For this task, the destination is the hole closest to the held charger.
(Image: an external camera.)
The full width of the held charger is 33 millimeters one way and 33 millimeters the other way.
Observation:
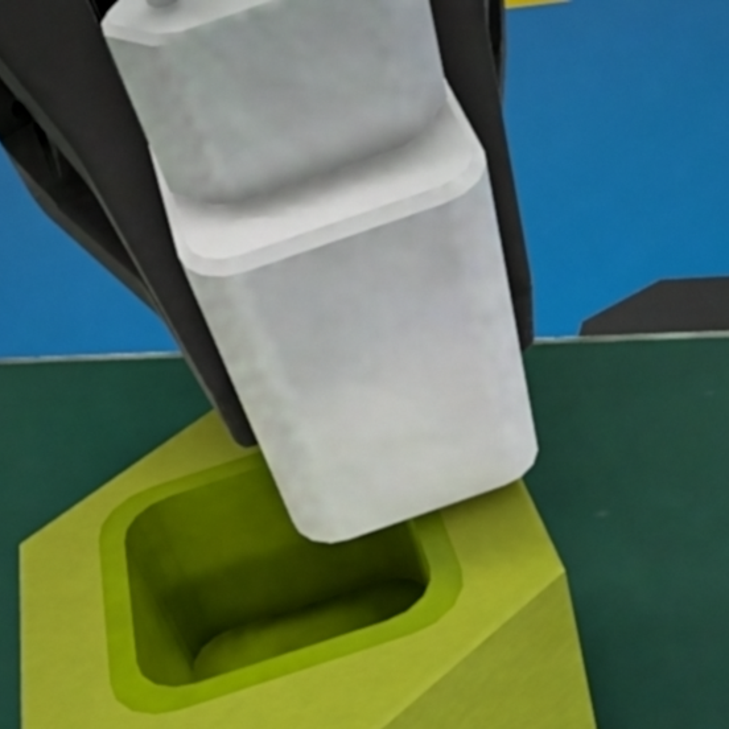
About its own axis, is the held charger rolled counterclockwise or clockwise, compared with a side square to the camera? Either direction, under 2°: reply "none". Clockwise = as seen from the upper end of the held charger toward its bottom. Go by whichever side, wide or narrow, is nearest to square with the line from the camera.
counterclockwise

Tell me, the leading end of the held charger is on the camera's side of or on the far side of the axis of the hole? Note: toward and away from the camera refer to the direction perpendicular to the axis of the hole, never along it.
far side

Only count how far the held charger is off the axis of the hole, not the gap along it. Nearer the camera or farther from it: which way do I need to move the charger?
Nearer the camera.

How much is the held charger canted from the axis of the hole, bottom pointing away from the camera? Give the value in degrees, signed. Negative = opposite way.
9

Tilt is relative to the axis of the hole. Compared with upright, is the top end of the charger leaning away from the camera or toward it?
toward

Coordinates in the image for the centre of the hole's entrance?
[269, 553]

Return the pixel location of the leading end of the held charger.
[395, 429]

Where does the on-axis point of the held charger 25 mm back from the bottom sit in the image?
[349, 281]

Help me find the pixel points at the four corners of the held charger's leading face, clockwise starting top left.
[254, 390], [475, 314], [550, 473], [304, 558]

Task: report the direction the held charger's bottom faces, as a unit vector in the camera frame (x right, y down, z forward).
[0.18, 0.55, 0.82]

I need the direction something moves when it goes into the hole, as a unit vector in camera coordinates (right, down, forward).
[0.21, 0.66, 0.72]

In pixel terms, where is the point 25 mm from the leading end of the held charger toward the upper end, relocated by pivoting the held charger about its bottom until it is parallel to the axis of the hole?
[346, 263]

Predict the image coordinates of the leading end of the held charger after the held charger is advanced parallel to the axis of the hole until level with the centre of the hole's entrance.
[402, 454]

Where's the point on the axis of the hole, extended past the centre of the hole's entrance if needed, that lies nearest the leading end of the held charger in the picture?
[259, 530]

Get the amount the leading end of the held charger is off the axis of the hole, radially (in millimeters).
24

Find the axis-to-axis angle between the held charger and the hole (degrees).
9
